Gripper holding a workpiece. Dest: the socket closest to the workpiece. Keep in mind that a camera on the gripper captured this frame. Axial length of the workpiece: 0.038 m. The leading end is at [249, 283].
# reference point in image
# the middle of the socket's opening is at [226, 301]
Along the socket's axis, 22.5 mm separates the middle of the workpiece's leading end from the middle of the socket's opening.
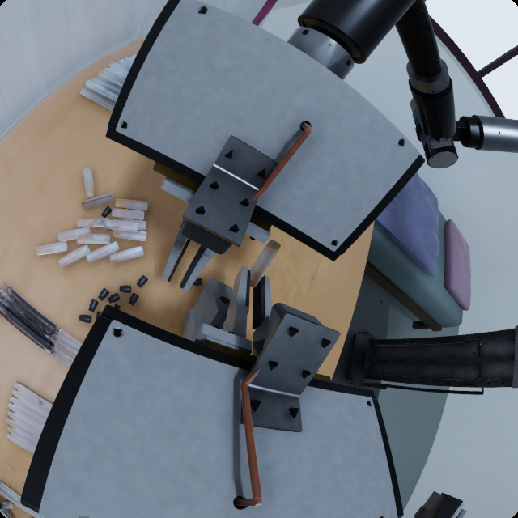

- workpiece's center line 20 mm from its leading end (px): [263, 262]
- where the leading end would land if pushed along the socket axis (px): [235, 306]
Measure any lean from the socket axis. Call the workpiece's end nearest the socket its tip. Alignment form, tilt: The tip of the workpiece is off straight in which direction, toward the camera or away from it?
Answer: The tip is off straight by 7° away from the camera.
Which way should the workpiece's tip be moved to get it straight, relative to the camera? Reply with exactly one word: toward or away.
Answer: toward
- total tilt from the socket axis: 7°
